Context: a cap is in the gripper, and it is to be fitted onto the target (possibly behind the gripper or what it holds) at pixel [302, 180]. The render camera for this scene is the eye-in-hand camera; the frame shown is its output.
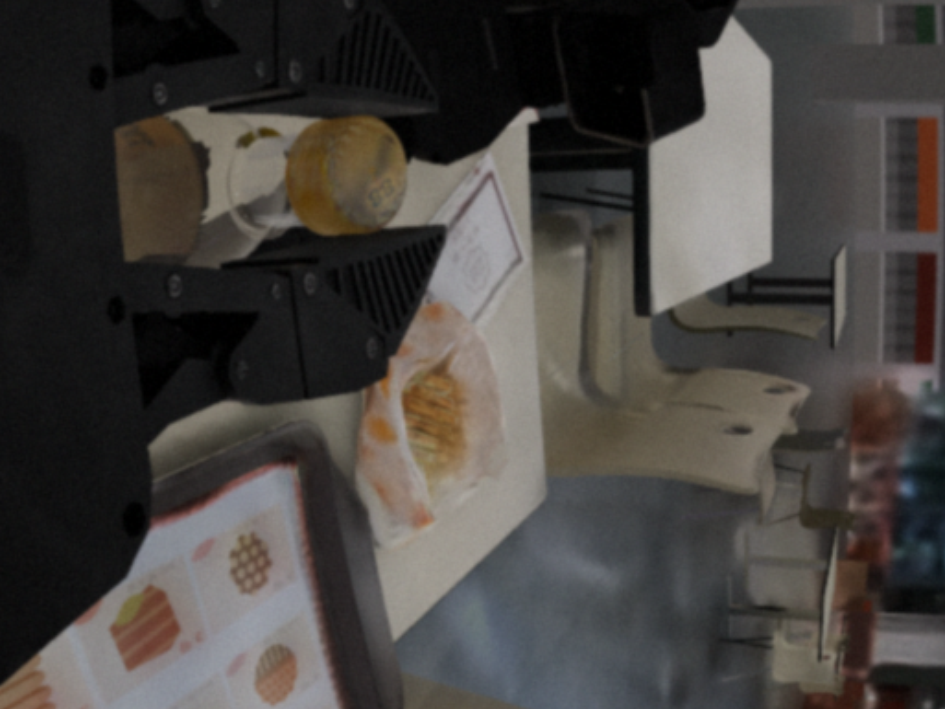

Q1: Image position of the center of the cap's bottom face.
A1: [328, 177]
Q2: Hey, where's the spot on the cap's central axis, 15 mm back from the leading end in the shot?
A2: [366, 174]
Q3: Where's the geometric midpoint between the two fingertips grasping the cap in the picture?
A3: [395, 171]
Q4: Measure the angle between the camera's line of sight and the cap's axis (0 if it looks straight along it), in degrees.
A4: 41°
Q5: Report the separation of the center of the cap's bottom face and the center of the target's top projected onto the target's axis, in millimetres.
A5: 9.7 mm
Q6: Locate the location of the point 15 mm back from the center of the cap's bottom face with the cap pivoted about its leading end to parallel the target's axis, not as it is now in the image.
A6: [371, 172]
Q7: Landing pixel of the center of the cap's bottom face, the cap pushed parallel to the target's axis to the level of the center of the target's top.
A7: [301, 180]
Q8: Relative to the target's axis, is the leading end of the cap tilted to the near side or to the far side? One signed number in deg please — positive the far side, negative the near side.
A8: 9
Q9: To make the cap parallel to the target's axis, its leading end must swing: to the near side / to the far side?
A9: Near side
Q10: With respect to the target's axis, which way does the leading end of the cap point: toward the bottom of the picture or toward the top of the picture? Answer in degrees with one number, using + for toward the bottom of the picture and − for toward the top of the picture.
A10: -1
